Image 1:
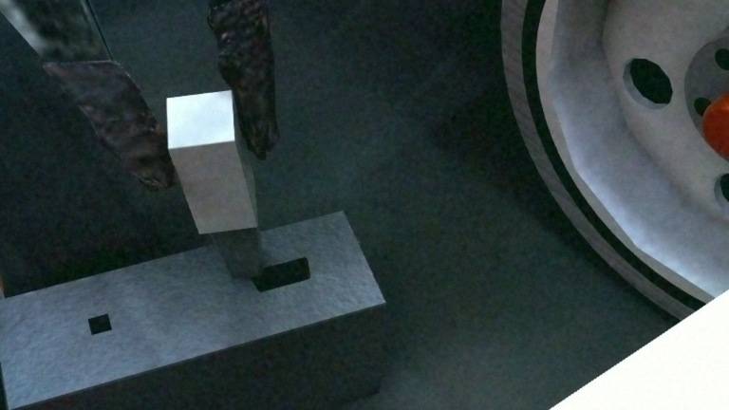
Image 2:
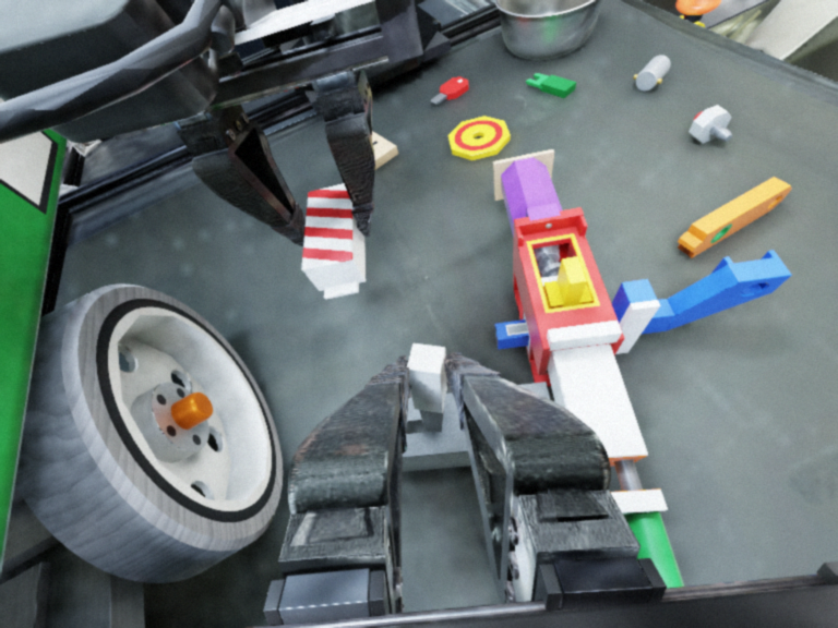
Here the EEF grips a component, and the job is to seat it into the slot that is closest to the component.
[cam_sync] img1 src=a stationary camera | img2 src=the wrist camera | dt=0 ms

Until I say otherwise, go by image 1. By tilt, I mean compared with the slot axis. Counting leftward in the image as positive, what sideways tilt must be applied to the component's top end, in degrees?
-5°
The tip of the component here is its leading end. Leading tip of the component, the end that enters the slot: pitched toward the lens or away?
Away
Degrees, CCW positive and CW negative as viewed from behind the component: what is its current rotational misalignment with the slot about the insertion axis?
-13°
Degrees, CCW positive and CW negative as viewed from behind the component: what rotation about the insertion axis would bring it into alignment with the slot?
13°
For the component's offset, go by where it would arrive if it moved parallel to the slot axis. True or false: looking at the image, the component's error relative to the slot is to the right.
False
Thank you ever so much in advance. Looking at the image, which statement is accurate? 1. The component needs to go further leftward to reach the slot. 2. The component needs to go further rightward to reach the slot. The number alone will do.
2
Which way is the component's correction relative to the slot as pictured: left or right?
Right
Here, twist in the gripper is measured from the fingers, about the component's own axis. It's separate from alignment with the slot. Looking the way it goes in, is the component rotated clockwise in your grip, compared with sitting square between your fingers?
Yes
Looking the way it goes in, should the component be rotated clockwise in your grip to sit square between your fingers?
No
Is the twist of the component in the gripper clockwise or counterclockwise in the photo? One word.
clockwise
